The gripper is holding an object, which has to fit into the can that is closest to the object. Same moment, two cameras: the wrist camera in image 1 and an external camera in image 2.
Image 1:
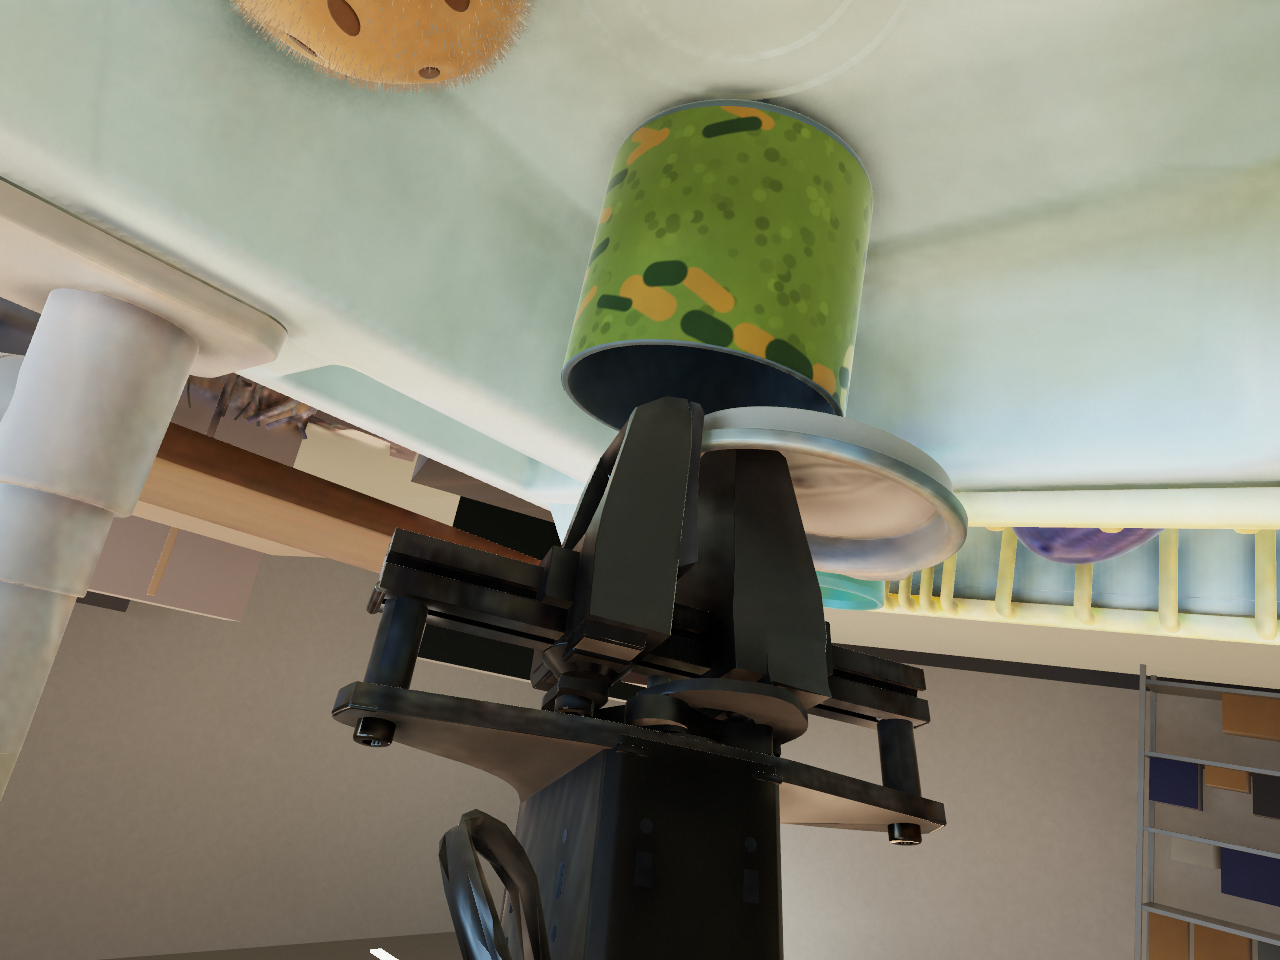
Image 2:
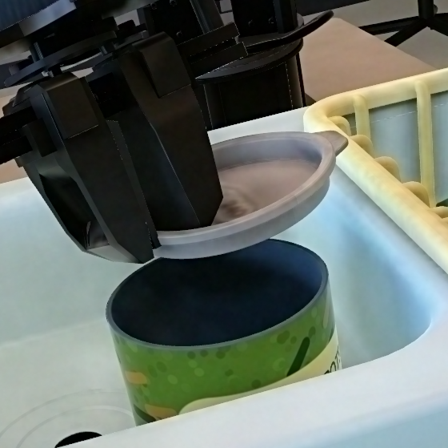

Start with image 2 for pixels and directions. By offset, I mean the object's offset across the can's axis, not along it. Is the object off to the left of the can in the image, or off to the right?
It's off to the right.
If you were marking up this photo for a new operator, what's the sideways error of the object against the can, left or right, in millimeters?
Right, 9 mm
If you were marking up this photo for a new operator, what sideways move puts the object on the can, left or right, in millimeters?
Left, 9 mm
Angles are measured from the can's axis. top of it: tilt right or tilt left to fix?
right
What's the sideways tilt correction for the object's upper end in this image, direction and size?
Right, 7°
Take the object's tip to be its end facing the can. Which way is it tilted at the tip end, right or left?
right
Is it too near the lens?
No
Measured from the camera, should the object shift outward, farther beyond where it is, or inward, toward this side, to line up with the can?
Inward
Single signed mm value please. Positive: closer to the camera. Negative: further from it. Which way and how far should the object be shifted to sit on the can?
24
